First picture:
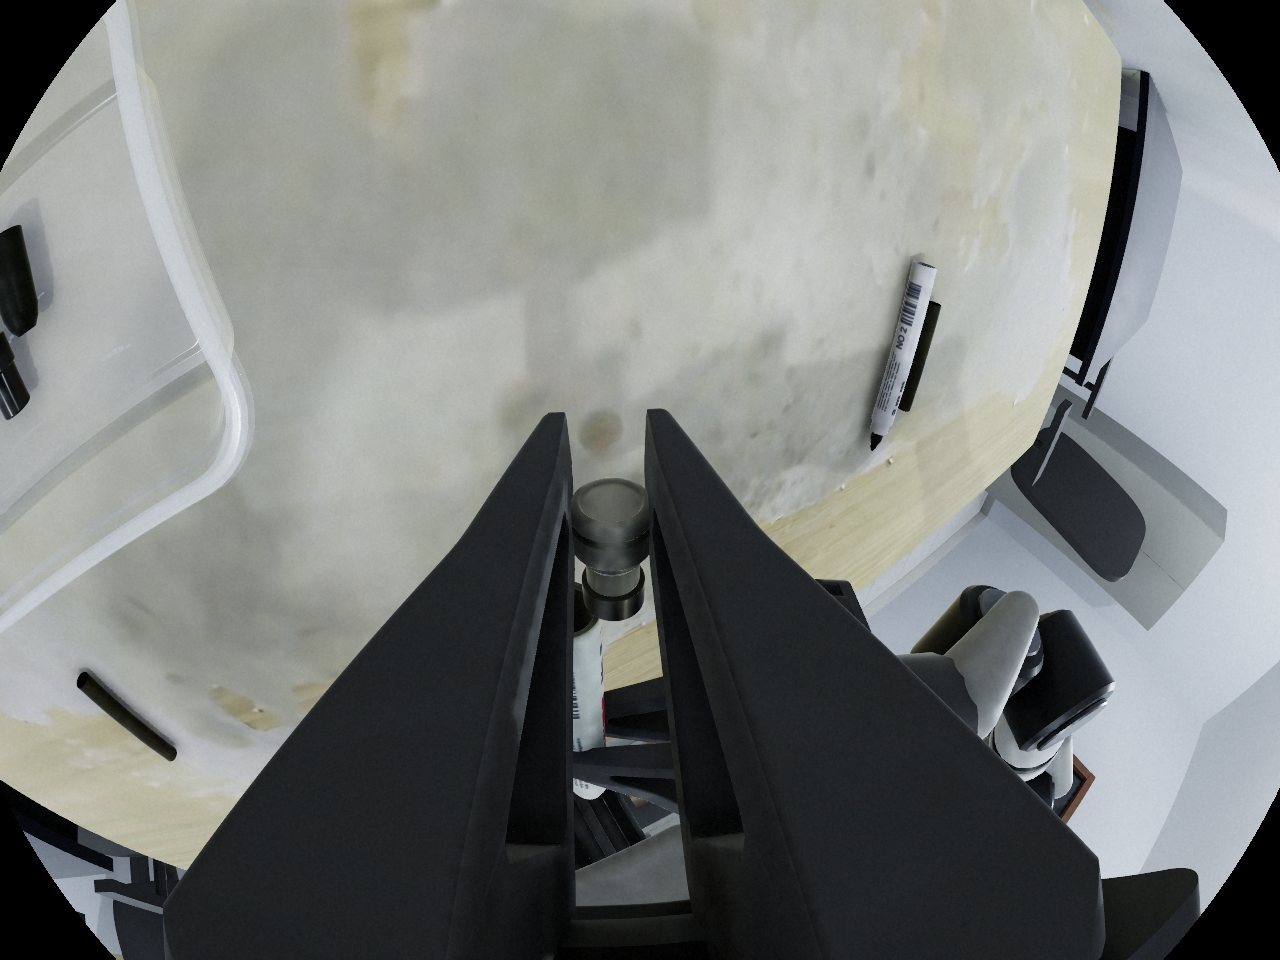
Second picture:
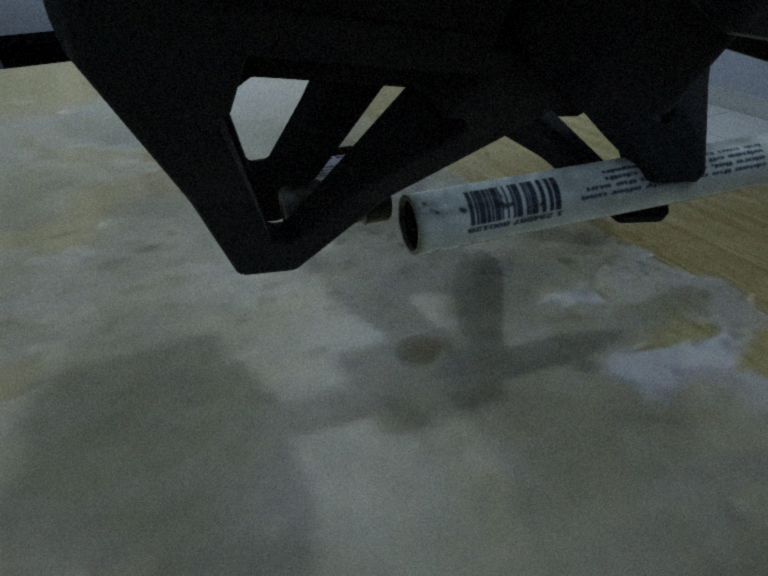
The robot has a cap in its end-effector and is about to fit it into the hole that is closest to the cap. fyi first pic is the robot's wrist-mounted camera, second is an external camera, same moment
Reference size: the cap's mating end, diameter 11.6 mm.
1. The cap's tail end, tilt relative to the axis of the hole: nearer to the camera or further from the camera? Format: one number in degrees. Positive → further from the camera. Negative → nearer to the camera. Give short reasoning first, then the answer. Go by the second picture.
If it were straight, the cap would be seen about 74° from end-on
It's seen about 74° from end-on
Its tail end leans 74 - 74 = 0°
Answer: 0
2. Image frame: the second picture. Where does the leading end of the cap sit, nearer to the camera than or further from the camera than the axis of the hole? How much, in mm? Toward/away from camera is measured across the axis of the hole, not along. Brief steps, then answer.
The second picture: leading end at x=384, y=196, hole at x=408, y=225
The first picture: leading end at x=613, y=598, hole at x=564, y=608
Let g be the gap along the axis, d the offset away from the second picture's camera, and s the offset downward in the second picture
s ≈ -7.7 mm
In the second picture it looks 4.4 mm out along the axis: 0.95 g + 0.31 d + 0.01 s = 4.4
In the first picture it looks 9.7 mm across the axis (right is positive): 0.7 d - 0.72 s = 9.7
Solving: g = 2.8 mm, d = 5.9 mm
Answer: Further, 5.9 mm
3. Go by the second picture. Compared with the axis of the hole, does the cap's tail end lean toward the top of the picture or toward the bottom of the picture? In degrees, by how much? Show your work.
Leading end at x=384, y=196
20 mm back along its center line: x=303, y=212
If it were straight, that would be at x=303, y=210
The difference has a component of 2.1 px toward the bottom of the picture
At about 4.34 px/mm, that's 2.1 / 4.34 = 0.5 mm
Its tail end leans asin(0.5 / 20) = 1° that way, so its leading end points toward the top of the picture
Answer: Down, 1 degree
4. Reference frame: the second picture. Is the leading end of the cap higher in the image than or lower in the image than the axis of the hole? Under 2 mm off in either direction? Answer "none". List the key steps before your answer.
Leading end at x=384, y=196, hole at x=408, y=225
Gap along the axis ≈ 2.8 mm
Pushed straight in, it lands at x=395, y=194
Its miss has a component of 32.4 px toward the top of the picture
Scale that way ≈ 4.21 px/mm
Offset = 32.4 / 4.21 = 7.7 mm
Answer: Higher
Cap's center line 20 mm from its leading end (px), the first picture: x=611, y=521
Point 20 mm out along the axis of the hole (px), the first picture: x=556, y=535
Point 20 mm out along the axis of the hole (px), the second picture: x=325, y=240
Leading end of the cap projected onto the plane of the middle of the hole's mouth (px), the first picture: x=613, y=607
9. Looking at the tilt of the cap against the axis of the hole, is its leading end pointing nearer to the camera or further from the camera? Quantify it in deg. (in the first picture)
Nearer, 1 degree
